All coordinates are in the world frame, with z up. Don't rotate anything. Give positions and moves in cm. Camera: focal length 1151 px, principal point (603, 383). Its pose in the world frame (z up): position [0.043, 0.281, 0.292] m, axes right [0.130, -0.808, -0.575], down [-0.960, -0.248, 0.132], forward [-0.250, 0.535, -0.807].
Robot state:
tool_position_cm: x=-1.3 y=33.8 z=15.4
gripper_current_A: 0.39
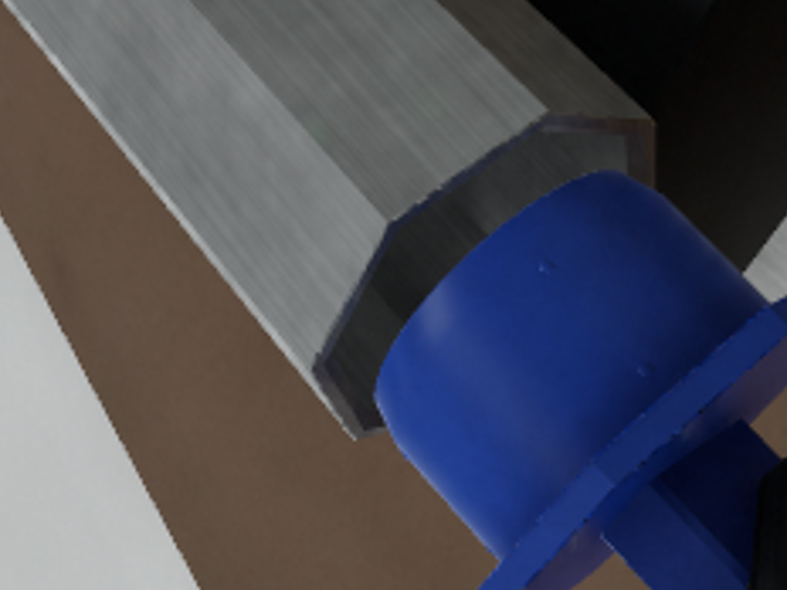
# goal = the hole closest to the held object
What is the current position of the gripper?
x=-1.3 y=33.8 z=15.4
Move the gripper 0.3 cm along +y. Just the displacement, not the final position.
x=0.0 y=0.3 z=0.0
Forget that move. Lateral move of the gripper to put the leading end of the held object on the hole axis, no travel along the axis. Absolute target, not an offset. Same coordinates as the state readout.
x=-1.5 y=33.9 z=14.9
